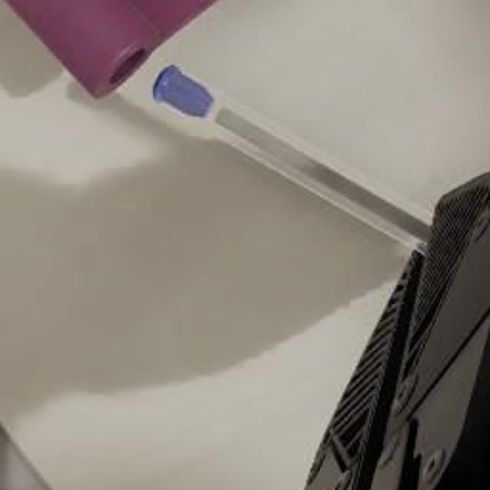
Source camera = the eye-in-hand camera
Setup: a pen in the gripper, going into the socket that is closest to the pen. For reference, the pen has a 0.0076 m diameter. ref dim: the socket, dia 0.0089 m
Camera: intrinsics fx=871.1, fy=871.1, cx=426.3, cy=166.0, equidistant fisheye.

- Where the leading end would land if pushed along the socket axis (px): (143, 62)
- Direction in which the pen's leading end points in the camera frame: [-0.86, -0.50, -0.10]
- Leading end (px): (159, 79)
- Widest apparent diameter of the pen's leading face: 40 px
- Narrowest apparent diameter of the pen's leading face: 8 px

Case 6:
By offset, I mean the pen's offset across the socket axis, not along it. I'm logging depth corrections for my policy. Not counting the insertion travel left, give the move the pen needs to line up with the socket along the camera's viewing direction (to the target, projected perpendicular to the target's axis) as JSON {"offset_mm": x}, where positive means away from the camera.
{"offset_mm": -7}

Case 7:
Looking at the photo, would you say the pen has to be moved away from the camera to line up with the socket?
No

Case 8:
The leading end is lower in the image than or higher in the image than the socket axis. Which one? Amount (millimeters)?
Higher, 3 mm

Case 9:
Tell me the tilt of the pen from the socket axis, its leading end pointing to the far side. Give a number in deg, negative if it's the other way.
2.0
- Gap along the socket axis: 5 mm
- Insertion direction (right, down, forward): [-0.70, -0.71, -0.10]

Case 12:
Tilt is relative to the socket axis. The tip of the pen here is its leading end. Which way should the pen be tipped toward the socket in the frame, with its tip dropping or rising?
rising

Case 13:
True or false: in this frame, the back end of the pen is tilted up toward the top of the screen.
True
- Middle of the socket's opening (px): (127, 66)
